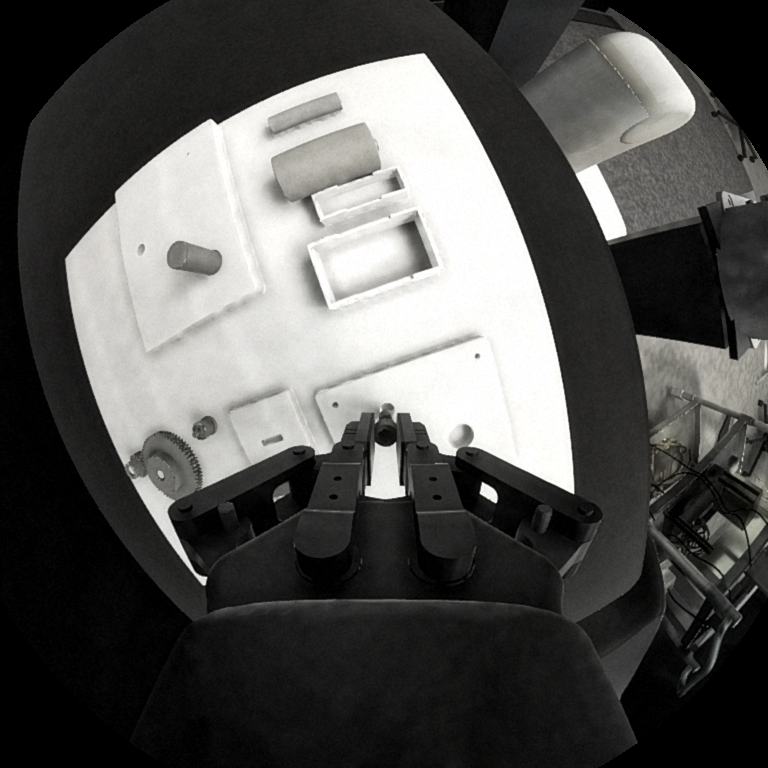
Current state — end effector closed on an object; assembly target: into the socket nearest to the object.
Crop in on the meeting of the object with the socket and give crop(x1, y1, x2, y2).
crop(330, 380, 430, 480)
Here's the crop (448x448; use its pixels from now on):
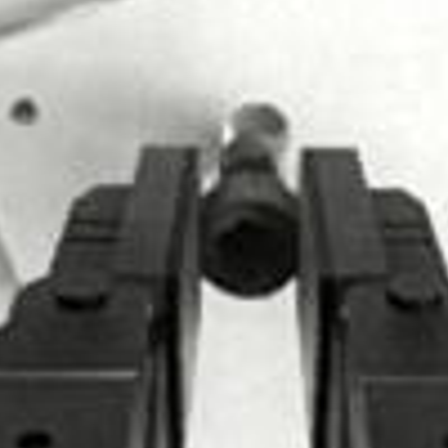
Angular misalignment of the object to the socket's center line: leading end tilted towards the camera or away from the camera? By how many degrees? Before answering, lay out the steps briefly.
If it were straight, the object would be seen about 18° from end-on
It's seen about 21° from end-on
Its rear end leans 21 - 18 = 3° away from the camera, so its leading end points towards the camera
Final answer: 3° towards
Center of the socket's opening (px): (257, 134)
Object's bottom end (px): (253, 158)
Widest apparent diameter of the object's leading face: 63 px
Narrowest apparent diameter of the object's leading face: 58 px
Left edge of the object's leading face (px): (221, 157)
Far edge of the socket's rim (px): (255, 165)
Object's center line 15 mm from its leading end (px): (251, 204)
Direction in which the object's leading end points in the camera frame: [0.03, -0.27, 0.96]
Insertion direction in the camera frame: [0.03, -0.22, 0.98]
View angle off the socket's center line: 17°
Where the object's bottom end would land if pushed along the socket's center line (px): (254, 145)
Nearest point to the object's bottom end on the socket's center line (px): (256, 147)
